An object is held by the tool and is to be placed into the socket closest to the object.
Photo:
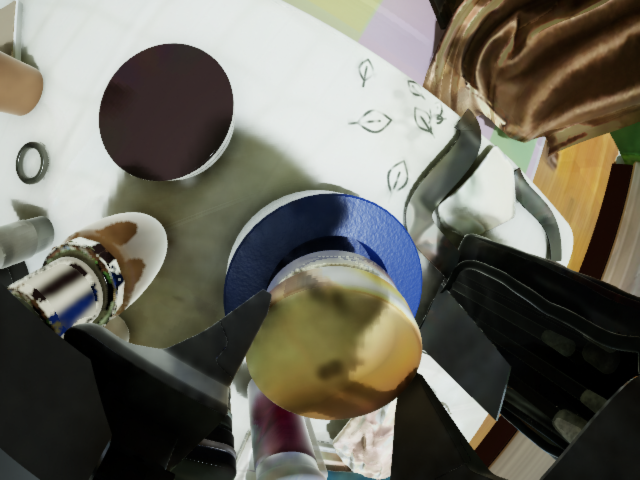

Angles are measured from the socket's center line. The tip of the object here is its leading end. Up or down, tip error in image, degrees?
Up 7°
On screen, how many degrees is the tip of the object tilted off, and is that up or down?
7°, up
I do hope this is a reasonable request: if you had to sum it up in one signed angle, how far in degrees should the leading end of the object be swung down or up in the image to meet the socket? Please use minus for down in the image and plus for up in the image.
-7°
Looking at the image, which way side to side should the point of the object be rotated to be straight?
Left
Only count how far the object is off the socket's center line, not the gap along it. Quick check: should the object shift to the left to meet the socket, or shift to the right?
It should shift to the right.
